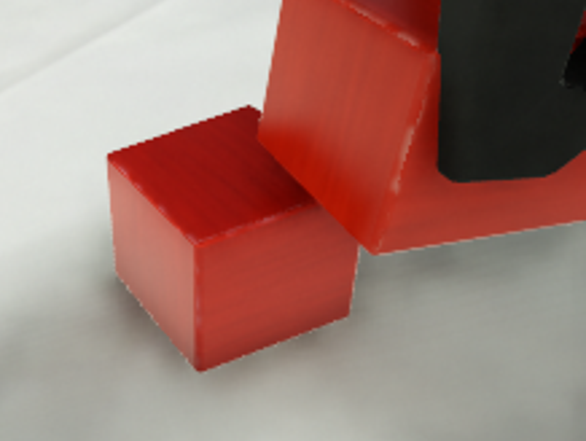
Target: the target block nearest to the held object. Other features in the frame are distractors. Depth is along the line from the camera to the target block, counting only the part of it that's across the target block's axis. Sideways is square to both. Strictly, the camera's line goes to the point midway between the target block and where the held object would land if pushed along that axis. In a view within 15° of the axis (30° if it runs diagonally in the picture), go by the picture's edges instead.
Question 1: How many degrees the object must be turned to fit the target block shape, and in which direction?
8.7° counterclockwise

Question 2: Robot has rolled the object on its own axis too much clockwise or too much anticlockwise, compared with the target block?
clockwise

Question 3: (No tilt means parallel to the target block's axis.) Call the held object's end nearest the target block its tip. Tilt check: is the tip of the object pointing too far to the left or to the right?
left

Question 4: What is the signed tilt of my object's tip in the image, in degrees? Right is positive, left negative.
-5.3°

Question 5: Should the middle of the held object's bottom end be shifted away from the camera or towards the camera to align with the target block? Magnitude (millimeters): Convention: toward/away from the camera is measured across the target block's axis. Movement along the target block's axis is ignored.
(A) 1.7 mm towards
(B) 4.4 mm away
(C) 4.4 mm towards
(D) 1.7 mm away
B

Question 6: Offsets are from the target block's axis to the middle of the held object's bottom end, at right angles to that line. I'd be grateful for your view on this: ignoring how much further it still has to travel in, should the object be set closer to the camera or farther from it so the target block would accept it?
farther
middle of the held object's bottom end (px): (405, 177)
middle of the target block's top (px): (227, 165)
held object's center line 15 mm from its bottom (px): (432, 91)
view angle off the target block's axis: 54.5 deg
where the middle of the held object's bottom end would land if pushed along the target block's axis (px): (402, 195)
